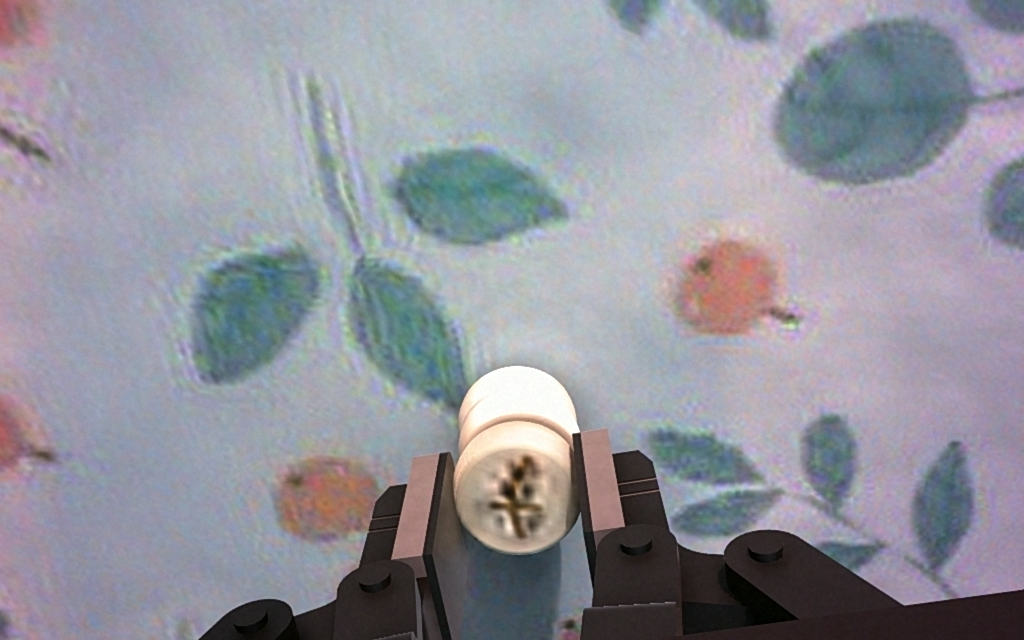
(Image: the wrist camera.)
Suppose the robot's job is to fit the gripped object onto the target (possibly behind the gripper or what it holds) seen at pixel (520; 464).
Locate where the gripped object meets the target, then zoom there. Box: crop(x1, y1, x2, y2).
crop(410, 380, 650, 620)
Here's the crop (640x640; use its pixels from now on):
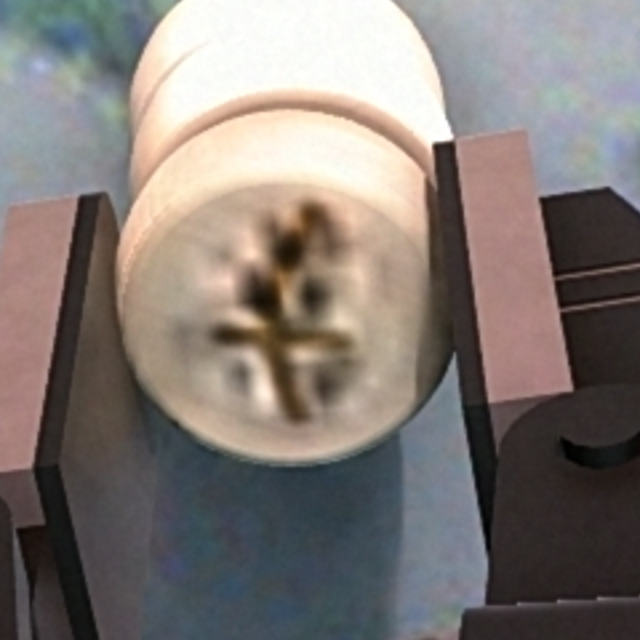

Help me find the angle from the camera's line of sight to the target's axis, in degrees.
33.4°

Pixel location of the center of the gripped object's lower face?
x=290, y=255

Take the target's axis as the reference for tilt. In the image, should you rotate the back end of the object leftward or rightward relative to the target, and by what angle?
Rightward, 1.7°

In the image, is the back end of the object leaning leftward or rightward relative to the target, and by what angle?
Leftward, 1.7°

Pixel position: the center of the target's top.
x=294, y=224

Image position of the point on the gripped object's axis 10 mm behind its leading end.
x=287, y=321

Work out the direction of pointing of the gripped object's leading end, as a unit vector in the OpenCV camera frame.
[0.03, -0.32, 0.95]

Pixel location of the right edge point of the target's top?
x=457, y=221

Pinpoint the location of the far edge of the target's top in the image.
x=296, y=357

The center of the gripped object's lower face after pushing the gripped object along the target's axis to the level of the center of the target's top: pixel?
x=290, y=226

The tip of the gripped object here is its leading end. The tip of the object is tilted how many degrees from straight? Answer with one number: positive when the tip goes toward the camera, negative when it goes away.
-7.4°

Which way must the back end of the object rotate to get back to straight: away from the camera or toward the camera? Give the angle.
Away from the camera, 7.4°

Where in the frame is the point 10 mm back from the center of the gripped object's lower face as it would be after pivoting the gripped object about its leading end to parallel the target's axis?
x=292, y=337

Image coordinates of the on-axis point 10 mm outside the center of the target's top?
x=296, y=302
